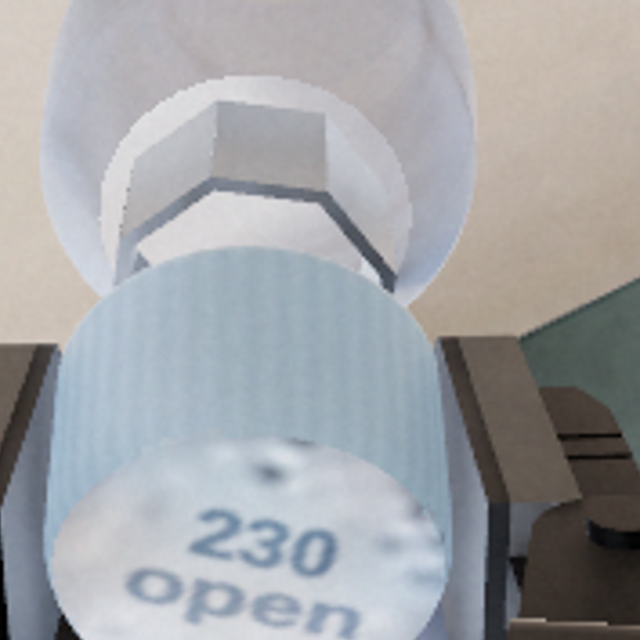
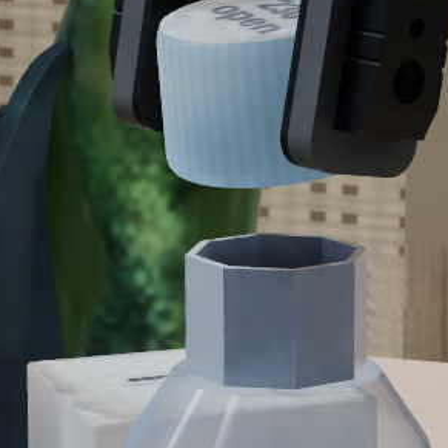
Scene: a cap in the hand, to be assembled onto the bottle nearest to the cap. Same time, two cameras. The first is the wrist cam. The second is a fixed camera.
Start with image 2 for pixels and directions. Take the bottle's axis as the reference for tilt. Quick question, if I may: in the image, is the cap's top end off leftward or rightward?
It is off 6.1° leftward.
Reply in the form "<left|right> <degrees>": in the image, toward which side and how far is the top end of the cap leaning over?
left 6.1
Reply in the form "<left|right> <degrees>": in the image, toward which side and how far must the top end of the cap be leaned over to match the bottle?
right 6.1
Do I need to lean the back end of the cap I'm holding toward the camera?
No.
